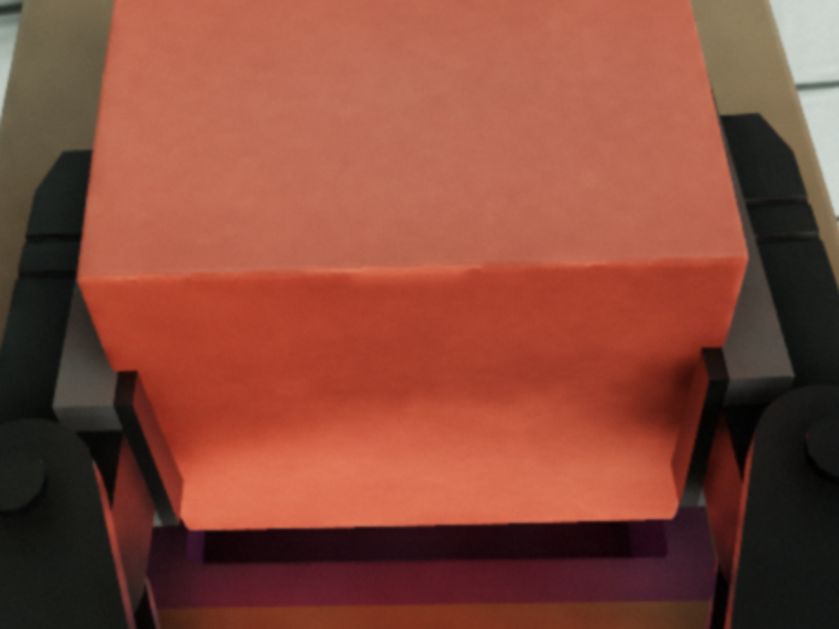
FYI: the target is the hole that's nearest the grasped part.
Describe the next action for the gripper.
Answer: Swing the grasped part's back end 5 deg to the right, pivoting on its leading end. Move the grasped part 0.6 mm nearer to the camera. Then slide it straight in.
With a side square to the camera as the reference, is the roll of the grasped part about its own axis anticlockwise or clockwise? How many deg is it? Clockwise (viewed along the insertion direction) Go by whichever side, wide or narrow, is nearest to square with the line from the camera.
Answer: 2 deg clockwise
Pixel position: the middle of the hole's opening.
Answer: (417, 355)
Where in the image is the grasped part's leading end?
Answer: (418, 325)
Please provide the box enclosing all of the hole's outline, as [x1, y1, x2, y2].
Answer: [185, 185, 671, 563]
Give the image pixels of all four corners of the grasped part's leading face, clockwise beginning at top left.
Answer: (213, 170), (614, 149), (677, 521), (185, 538)
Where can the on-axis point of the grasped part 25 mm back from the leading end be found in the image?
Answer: (408, 198)
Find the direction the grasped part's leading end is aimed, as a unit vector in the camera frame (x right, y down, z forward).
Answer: [0.09, 0.64, 0.77]
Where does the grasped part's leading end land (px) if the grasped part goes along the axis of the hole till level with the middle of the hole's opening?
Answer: (416, 350)
